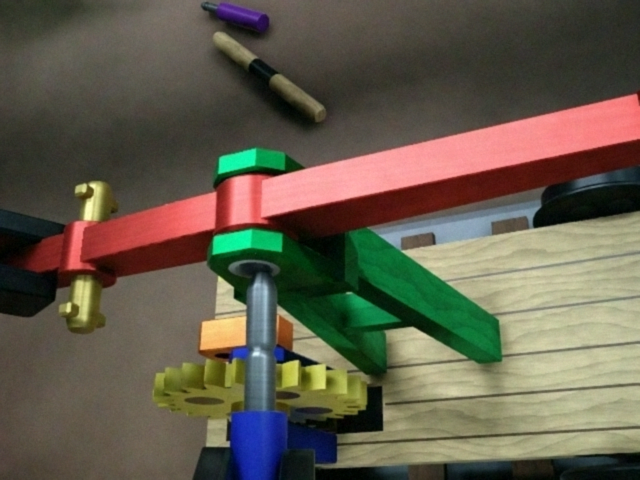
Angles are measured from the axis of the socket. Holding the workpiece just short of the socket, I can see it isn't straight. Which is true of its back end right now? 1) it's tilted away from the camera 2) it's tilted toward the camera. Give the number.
1
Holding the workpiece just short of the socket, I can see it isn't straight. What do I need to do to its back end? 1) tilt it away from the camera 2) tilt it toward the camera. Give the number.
2
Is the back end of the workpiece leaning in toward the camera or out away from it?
away
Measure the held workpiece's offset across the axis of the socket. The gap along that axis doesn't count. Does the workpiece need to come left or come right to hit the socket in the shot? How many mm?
Left, 2 mm
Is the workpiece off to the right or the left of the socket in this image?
The right
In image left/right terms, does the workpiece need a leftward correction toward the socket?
Yes
